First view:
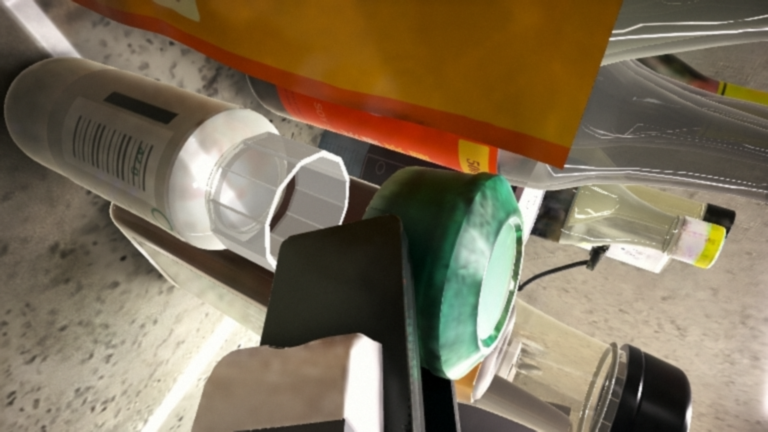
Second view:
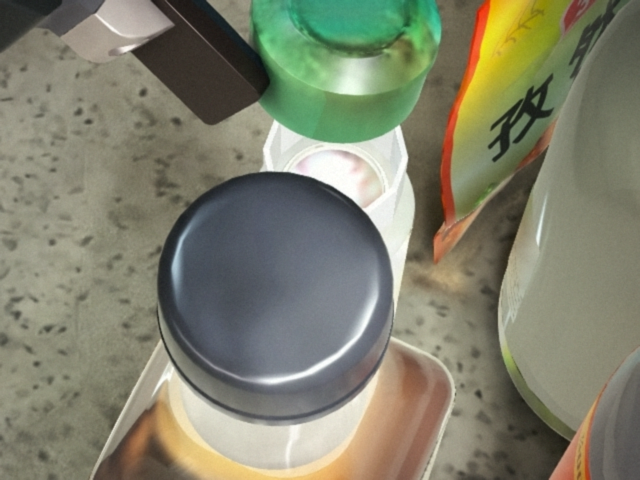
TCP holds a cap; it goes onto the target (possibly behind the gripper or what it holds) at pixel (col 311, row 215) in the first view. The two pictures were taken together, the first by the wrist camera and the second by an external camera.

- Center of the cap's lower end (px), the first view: (398, 256)
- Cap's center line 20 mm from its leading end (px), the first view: (488, 278)
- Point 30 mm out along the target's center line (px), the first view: (415, 258)
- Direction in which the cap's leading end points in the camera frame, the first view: [-0.85, -0.17, 0.49]
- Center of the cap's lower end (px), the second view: (332, 70)
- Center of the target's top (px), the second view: (335, 153)
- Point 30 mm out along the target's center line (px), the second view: (339, 92)
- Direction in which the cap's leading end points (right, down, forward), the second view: [-0.16, 0.50, 0.85]
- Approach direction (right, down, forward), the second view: [-0.02, 0.39, 0.92]
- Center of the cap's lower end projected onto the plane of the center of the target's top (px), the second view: (329, 129)
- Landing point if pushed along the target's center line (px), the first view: (296, 213)

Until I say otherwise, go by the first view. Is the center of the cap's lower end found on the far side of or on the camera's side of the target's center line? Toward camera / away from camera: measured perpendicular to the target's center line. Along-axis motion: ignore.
Camera's side

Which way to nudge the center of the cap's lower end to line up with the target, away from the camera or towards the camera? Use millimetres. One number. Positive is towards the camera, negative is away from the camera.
-6.4

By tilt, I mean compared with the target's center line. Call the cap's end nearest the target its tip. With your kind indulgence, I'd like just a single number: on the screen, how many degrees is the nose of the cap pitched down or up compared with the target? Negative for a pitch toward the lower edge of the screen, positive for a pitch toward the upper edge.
-8°

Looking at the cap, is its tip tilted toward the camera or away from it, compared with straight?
away

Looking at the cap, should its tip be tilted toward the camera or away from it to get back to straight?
toward

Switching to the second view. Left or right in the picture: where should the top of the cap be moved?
Left

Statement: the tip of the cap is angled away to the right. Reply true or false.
false
